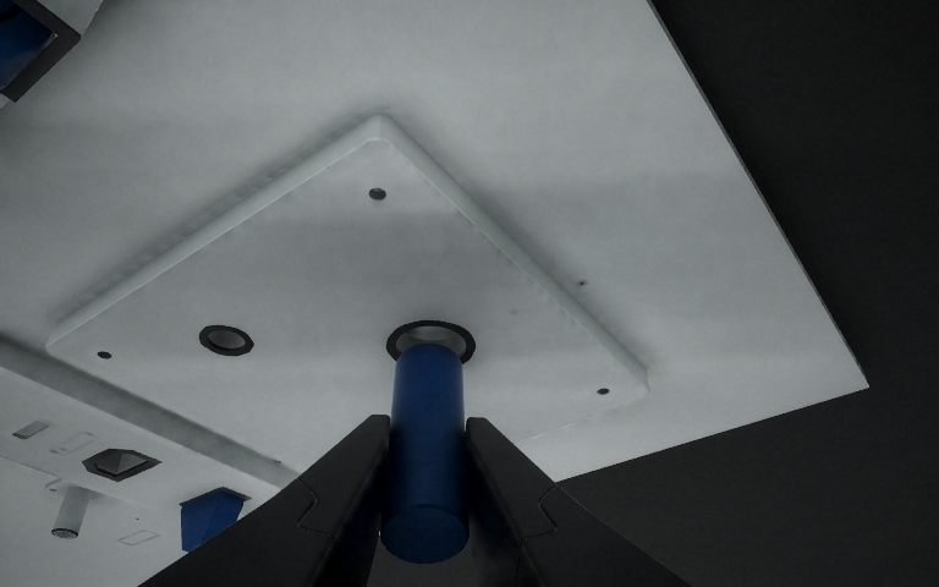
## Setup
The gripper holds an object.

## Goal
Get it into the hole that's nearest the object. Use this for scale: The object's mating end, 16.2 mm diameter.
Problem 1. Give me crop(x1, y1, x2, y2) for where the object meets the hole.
crop(280, 167, 700, 587)
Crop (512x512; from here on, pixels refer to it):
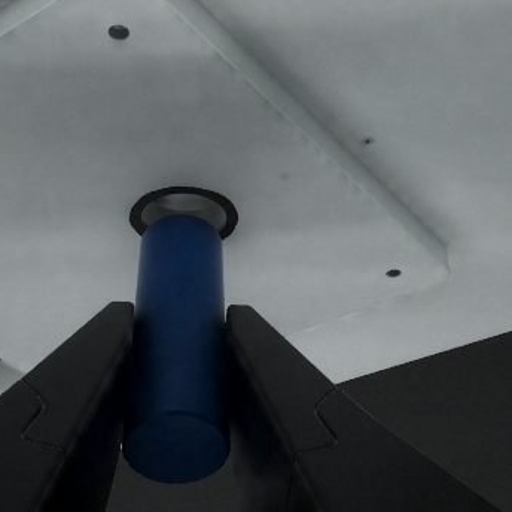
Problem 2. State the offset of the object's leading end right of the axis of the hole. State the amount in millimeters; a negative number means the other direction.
-0.3
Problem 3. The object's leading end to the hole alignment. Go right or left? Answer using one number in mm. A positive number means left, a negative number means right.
-0.3
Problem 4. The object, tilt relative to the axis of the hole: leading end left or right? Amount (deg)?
0°
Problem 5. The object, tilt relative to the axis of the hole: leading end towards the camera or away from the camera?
Away
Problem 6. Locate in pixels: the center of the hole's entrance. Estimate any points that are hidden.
[184, 218]
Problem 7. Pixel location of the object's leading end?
[181, 245]
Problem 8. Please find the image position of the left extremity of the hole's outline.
[140, 217]
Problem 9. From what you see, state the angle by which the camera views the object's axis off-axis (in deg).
38
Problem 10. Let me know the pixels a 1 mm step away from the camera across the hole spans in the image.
2.8
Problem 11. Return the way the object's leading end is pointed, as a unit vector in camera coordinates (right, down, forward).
[-0.03, -0.53, 0.85]
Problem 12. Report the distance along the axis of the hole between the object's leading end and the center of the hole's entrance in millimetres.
6.4 mm
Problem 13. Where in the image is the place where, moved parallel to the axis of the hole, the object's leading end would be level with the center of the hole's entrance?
[182, 219]
